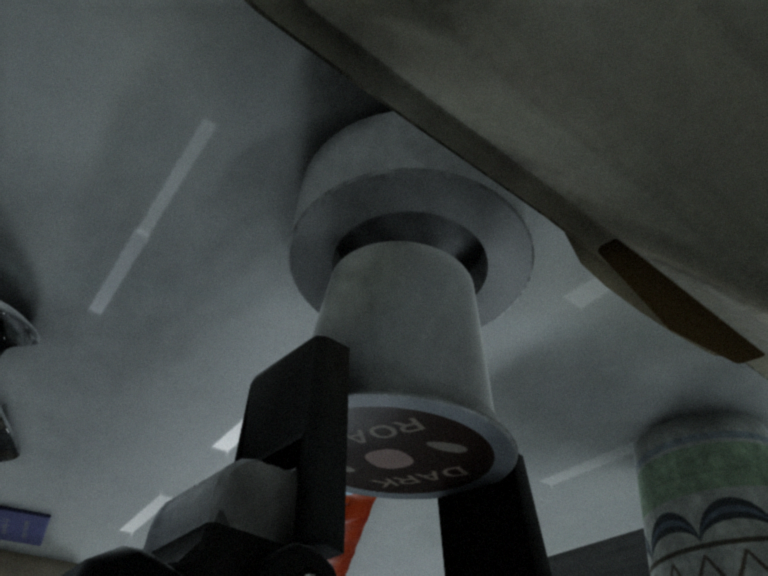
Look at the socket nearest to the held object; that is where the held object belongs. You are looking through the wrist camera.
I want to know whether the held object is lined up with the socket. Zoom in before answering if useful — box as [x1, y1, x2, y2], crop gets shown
[200, 10, 650, 460]
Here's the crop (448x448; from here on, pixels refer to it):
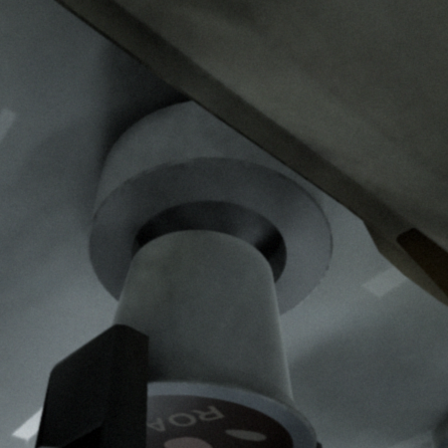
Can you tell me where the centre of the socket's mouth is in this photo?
[208, 259]
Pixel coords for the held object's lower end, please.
[200, 279]
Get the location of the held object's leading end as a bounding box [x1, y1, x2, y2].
[129, 228, 273, 321]
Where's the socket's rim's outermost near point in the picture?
[210, 199]
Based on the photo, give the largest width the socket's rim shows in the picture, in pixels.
155 px
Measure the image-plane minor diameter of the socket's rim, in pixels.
107 px
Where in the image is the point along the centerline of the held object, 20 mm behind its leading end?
[196, 344]
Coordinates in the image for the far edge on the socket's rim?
[207, 308]
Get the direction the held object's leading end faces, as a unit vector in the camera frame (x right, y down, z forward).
[0.07, -0.76, 0.64]
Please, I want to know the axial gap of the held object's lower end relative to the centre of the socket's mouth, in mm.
4.0 mm
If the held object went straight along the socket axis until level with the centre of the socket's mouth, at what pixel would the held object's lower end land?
[200, 268]
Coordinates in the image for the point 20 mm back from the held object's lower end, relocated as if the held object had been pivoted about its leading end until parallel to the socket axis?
[199, 342]
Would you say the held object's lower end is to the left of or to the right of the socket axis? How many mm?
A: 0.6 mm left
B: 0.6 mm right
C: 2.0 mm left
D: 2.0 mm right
C
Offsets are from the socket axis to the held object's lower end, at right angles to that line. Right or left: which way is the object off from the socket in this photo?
It's off to the left.
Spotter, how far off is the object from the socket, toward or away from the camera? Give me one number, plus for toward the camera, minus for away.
-3.2 mm
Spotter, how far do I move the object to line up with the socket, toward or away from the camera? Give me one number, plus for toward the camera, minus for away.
+3.2 mm
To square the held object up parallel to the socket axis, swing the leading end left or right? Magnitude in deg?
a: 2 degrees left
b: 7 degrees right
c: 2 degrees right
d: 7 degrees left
a
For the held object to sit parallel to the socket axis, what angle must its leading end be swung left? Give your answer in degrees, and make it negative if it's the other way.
2
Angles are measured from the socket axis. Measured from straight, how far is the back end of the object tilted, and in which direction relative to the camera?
2°, away from the camera
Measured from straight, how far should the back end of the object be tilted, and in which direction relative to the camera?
2°, toward the camera
